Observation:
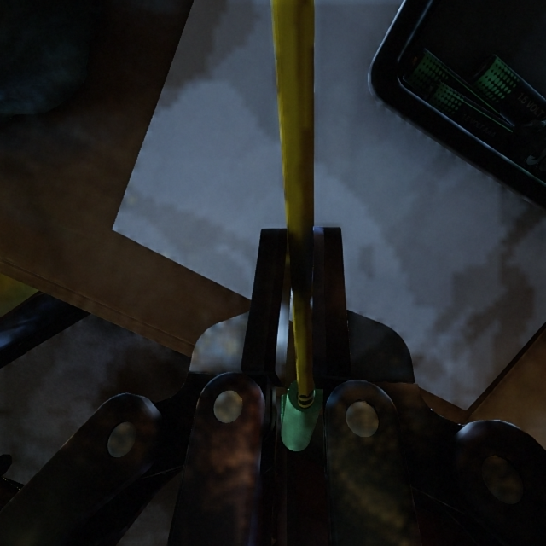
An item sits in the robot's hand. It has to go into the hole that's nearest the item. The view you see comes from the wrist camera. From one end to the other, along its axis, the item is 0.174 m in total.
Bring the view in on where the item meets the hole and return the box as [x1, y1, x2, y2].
[260, 340, 360, 440]
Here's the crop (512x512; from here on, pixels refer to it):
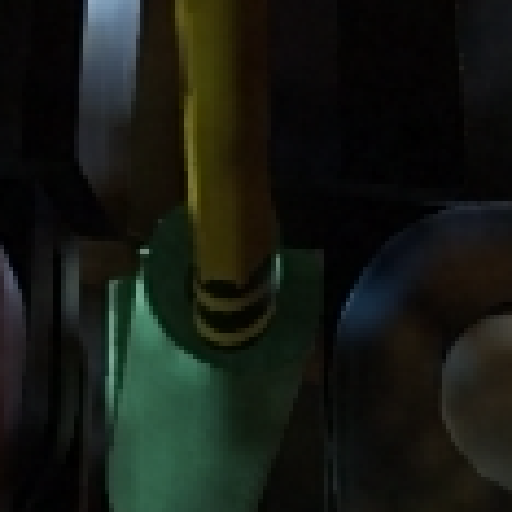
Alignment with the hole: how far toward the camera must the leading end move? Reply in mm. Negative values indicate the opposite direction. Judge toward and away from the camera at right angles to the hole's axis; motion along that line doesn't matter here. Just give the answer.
-5.2
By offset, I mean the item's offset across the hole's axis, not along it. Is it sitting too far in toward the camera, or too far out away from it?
Too far in toward the camera
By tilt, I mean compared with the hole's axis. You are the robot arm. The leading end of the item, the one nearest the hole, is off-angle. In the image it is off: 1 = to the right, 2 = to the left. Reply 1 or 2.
1
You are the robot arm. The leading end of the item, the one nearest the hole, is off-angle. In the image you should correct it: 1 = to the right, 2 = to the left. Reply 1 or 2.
2
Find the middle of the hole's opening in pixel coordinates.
(233, 278)
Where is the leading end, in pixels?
(239, 322)
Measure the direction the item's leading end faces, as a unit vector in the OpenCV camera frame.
[0.09, 0.78, 0.62]
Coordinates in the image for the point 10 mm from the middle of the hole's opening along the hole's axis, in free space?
(245, 227)
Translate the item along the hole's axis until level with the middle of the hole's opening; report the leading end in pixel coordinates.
(236, 332)
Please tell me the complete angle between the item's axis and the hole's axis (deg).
8°
